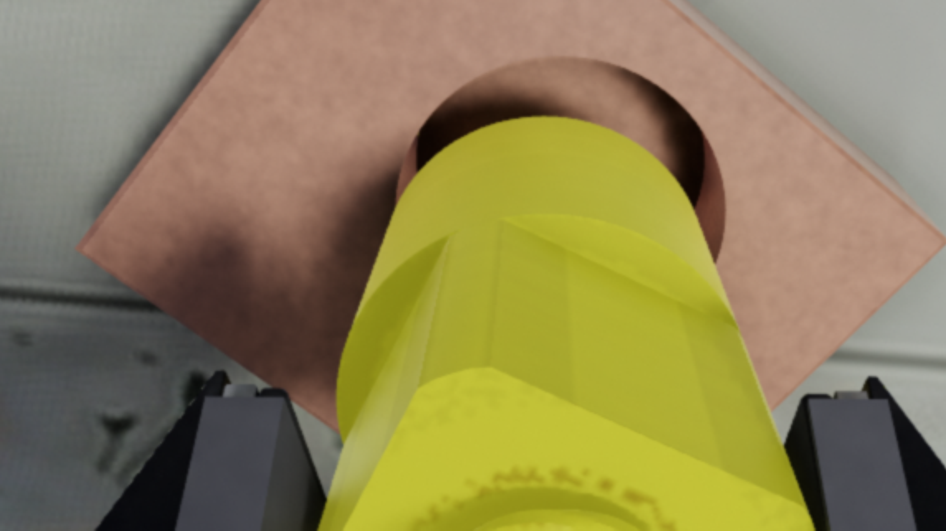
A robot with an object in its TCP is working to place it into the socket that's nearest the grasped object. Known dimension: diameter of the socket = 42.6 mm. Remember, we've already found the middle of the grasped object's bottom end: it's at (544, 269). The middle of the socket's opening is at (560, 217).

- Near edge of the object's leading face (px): (546, 115)
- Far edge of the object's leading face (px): (541, 410)
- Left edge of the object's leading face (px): (383, 267)
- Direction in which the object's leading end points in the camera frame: [0.00, -0.32, 0.95]
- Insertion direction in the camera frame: [0.02, -0.32, 0.95]
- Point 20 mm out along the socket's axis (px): (560, 282)
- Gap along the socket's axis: 2.8 mm
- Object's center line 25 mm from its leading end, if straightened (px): (540, 364)
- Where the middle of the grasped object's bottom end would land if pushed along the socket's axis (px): (544, 261)

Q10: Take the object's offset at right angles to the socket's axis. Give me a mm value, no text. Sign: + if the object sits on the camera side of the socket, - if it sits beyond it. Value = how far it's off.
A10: -6.1

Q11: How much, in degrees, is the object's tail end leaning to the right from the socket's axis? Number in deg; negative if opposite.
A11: 0.9

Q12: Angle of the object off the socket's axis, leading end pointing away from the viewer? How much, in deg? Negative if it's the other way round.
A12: 0.4
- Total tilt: 1.0 degrees
